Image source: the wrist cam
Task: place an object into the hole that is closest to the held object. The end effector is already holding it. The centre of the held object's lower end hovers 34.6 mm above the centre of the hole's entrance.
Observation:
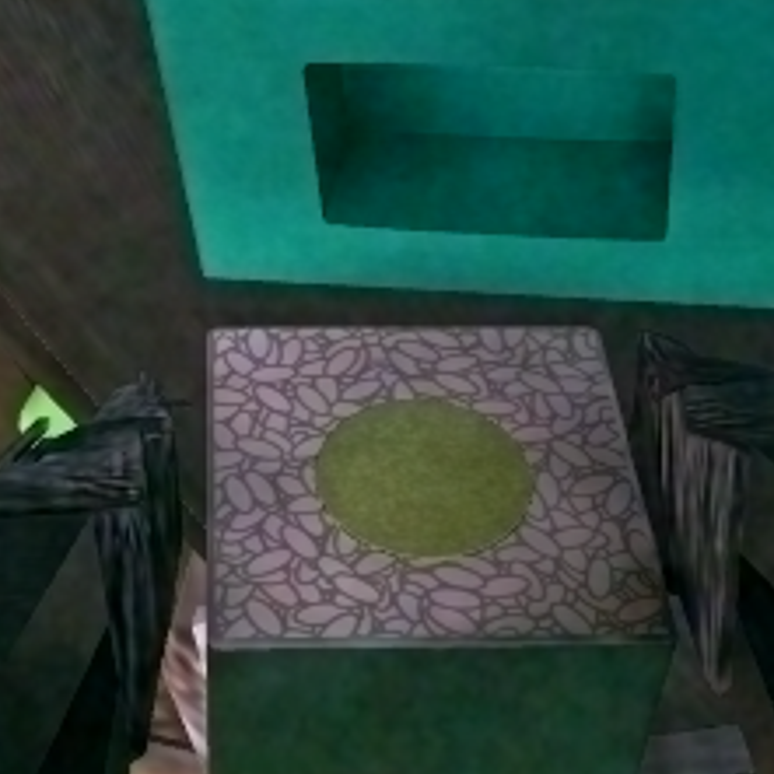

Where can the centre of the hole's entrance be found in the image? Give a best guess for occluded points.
[489, 154]

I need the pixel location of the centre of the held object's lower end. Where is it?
[397, 401]

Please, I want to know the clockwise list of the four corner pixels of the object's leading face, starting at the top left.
[205, 322], [599, 322], [569, 473], [207, 476]

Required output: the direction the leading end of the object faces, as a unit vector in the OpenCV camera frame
[-0.07, -0.69, 0.72]

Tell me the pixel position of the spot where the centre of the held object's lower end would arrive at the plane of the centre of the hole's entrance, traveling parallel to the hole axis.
[442, 167]

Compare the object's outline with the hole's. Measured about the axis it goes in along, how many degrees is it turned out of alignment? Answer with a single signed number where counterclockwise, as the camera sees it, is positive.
-8 degrees

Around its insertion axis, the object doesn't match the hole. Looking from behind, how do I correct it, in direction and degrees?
Counter-clockwise by 8°

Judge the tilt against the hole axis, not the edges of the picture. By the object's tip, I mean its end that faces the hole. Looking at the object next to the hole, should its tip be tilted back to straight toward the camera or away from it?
Its tip should be tilted back toward the camera.

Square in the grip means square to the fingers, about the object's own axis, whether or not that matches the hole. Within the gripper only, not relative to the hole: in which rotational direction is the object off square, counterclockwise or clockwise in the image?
Clockwise

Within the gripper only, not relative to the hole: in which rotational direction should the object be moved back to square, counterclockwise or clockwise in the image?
Counterclockwise

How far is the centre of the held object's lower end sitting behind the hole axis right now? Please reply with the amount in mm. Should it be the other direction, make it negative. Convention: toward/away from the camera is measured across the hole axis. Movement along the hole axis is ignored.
3

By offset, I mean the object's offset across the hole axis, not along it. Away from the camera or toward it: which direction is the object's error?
Away from the camera.
